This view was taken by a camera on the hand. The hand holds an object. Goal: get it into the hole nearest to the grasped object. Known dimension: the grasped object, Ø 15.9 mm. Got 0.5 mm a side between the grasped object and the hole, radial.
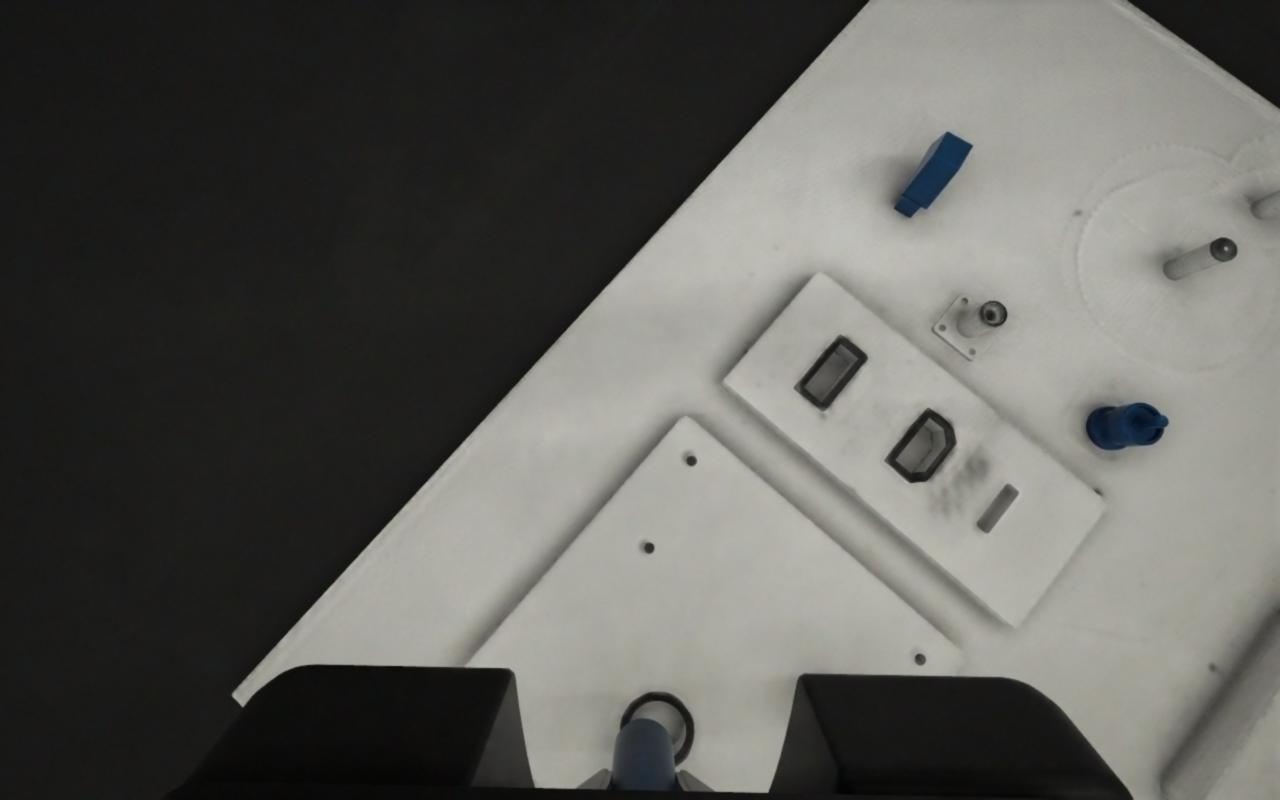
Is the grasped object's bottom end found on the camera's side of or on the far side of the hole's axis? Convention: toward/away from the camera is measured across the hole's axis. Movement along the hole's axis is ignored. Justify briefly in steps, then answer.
Leading end at (643, 748), hole at (657, 731)
Gap along the axis ≈ 13.9 mm
Pushed straight in, it lands at (643, 729)
Its miss has a component of 3.5 px towards the camera
Scale that way ≈ 3.64 px/mm
Offset = 3.5 / 3.64 = 1.0 mm
=> camera's side
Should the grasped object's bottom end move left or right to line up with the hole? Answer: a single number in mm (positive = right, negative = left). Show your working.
Leading end at (643, 748), hole at (657, 731)
Gap along the axis ≈ 13.9 mm
Pushed straight in, it lands at (643, 729)
Its miss has a component of 14.0 px left
Scale that way ≈ 3.41 px/mm
Offset = 14.0 / 3.41 = 4.1 mm
=> 4.1
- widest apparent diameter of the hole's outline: 62 px
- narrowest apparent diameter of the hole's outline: 58 px
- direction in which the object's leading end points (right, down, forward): [0.00, 0.13, 0.99]
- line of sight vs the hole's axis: 20°
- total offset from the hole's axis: 4.2 mm
